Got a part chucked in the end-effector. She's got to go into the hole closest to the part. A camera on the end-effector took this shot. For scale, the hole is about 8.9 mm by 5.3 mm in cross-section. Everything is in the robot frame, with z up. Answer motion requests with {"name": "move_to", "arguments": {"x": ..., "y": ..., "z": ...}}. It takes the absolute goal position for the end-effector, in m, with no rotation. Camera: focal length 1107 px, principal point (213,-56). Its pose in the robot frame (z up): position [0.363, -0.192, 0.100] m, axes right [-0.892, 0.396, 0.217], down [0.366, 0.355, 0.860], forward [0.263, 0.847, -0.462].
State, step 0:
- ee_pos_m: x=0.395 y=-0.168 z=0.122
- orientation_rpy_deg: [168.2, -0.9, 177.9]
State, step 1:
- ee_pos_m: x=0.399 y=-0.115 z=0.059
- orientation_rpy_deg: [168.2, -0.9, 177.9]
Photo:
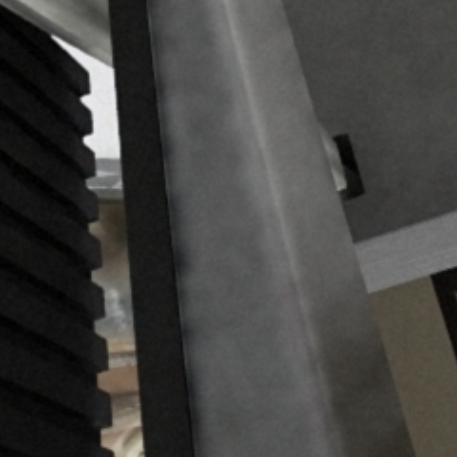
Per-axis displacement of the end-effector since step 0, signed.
x=0.004 y=0.053 z=-0.063
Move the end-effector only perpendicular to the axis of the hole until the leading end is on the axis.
{"name": "move_to", "arguments": {"x": 0.399, "y": -0.115, "z": 0.059}}
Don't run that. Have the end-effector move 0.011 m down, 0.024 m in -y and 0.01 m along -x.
{"name": "move_to", "arguments": {"x": 0.389, "y": -0.139, "z": 0.048}}
